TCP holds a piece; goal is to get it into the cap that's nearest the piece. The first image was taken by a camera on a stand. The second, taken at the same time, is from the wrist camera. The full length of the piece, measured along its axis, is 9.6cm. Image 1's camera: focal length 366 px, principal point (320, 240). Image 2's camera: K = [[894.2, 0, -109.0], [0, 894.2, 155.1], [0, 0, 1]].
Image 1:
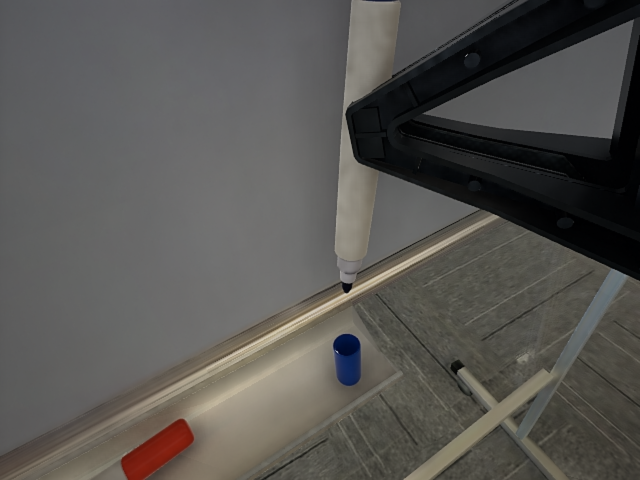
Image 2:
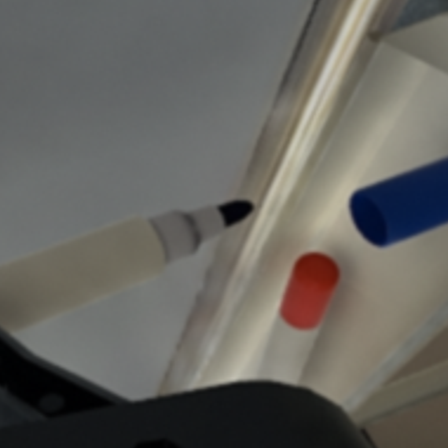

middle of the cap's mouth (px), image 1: (346, 344)
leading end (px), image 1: (346, 292)
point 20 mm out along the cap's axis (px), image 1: (344, 312)
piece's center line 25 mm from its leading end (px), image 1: (351, 239)
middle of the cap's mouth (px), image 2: (368, 219)
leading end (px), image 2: (252, 205)
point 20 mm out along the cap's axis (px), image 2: (264, 261)
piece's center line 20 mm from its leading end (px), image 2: (149, 244)
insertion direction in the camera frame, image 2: [0.93, -0.36, 0.07]
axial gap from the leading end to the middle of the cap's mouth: 18.8 mm
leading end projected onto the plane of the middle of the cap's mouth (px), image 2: (350, 165)
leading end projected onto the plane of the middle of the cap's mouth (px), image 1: (347, 323)

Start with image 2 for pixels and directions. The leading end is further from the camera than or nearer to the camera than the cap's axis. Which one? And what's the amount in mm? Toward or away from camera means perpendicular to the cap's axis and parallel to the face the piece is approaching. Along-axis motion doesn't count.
nearer, 3.1 mm

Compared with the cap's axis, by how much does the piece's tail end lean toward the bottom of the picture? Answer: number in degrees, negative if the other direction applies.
-1

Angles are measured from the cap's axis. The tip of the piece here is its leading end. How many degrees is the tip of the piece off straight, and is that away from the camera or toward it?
6°, away from the camera

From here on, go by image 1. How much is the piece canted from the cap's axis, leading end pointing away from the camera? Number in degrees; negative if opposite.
-2

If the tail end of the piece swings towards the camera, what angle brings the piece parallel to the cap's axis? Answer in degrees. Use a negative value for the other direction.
2
